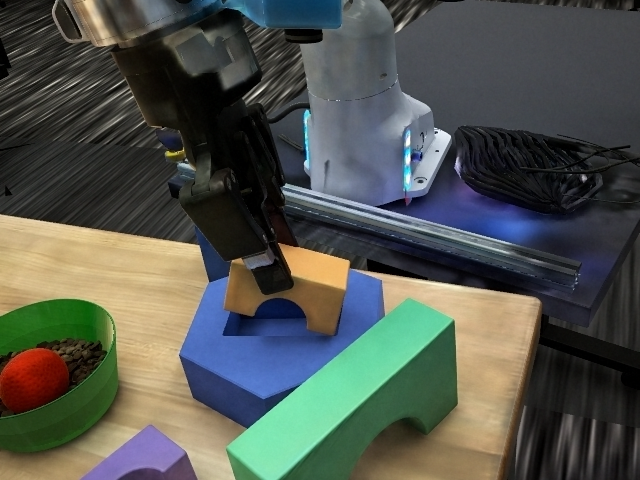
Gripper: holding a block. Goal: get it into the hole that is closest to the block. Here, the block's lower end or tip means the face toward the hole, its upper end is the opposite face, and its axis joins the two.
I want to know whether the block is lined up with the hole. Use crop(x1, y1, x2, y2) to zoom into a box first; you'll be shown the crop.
crop(170, 200, 400, 430)
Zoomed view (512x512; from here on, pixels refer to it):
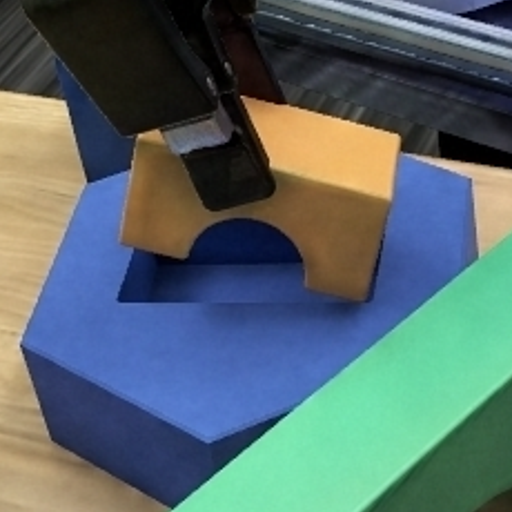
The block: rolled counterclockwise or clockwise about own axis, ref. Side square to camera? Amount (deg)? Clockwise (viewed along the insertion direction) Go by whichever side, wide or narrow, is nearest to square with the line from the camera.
1° counterclockwise
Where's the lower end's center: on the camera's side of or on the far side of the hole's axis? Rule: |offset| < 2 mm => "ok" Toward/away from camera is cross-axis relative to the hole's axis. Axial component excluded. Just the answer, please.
Camera's side
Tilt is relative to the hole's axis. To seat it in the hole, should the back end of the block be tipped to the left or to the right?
left
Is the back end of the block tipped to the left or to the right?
right
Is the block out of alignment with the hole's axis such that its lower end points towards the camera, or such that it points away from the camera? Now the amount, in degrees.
1° towards
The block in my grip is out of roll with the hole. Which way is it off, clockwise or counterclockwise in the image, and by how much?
Counterclockwise, by 2°.
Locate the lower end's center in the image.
(250,240)
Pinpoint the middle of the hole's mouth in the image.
(254,256)
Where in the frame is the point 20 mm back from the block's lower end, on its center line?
(263,187)
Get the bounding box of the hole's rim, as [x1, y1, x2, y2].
[114, 211, 388, 303]
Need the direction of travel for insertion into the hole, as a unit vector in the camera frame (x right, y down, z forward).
[0.12, 0.82, 0.56]
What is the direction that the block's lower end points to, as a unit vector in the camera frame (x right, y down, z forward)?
[-0.23, 0.84, 0.49]
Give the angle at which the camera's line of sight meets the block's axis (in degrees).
55
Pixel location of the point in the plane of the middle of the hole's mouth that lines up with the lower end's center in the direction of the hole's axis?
(257,275)
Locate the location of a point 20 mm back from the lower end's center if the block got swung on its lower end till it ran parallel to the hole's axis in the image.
(240,189)
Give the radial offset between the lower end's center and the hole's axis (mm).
9.3
